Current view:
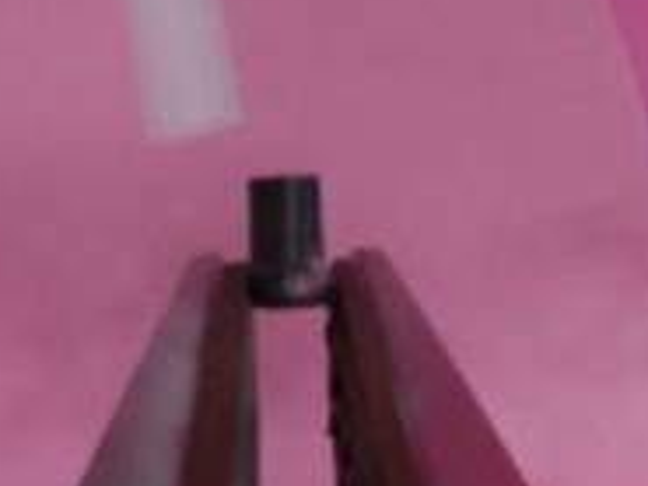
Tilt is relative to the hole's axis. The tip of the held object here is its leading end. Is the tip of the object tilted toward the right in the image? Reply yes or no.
yes

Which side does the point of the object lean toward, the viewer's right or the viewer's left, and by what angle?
The viewer's right, 8.8°

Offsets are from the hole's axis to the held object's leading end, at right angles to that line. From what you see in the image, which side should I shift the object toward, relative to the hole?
The left

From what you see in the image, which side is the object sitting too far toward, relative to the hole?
The right

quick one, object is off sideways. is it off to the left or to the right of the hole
to the right
